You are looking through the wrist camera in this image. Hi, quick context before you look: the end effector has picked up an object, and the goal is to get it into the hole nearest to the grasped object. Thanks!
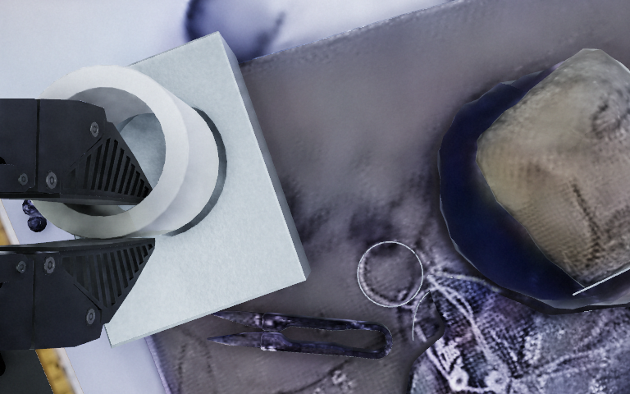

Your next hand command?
It's lined up and straight, so push it straight in.
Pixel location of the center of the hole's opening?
(154, 165)
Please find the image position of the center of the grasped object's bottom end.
(149, 164)
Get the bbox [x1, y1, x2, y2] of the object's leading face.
[79, 94, 219, 235]
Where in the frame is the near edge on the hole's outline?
(224, 183)
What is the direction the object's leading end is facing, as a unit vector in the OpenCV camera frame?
[0.05, 0.04, 1.00]
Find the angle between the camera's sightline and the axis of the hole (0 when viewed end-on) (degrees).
21
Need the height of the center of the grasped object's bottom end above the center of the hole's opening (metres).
0.0075
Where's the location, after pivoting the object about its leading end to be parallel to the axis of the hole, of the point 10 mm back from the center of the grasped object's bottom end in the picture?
(140, 162)
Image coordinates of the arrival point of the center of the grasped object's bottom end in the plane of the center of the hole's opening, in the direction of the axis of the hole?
(155, 166)
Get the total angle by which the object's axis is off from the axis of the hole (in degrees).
1
